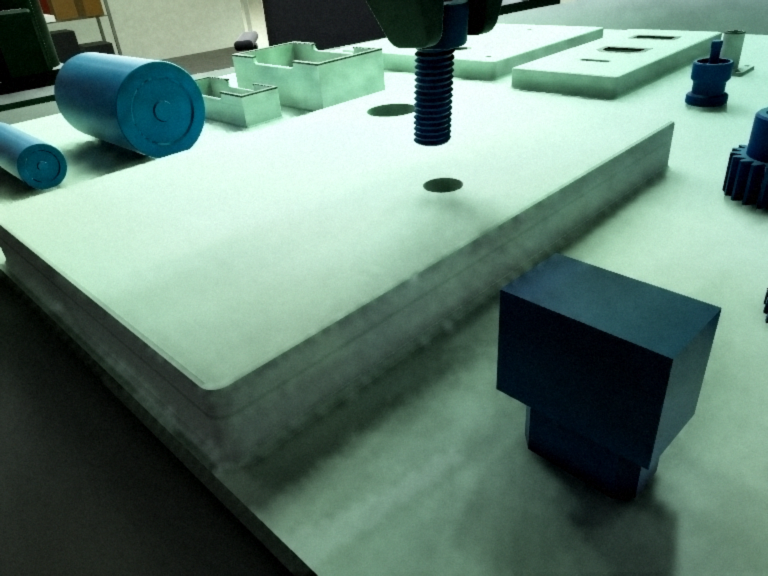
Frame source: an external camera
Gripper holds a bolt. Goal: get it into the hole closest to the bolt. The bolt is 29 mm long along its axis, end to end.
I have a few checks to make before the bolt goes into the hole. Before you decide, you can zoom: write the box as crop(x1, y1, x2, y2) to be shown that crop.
crop(300, 10, 510, 220)
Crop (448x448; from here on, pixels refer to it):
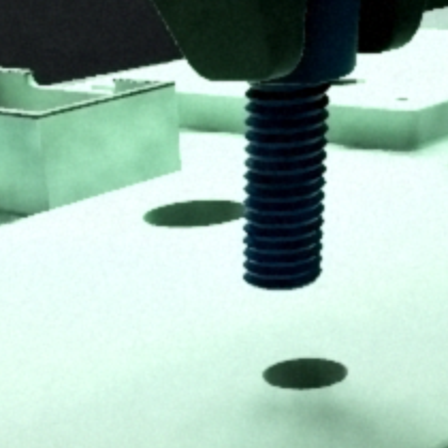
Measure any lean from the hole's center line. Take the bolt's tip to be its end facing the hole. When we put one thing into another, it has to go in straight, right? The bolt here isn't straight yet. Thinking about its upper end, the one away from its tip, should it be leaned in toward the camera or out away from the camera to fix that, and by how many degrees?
Out away from the camera, 3 degrees.
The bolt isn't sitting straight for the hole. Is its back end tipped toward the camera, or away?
Toward
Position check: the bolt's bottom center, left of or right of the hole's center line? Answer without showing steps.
left
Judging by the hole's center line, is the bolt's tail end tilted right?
yes
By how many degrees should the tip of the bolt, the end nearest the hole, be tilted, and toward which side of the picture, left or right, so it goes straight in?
3° to the right
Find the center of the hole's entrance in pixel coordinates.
[305, 372]
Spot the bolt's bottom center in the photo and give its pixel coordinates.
[282, 278]
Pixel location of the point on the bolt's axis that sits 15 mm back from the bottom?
[286, 129]
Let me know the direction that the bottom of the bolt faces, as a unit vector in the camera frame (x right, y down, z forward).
[0.02, 0.83, 0.56]
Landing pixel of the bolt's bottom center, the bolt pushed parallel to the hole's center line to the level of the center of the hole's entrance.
[285, 369]
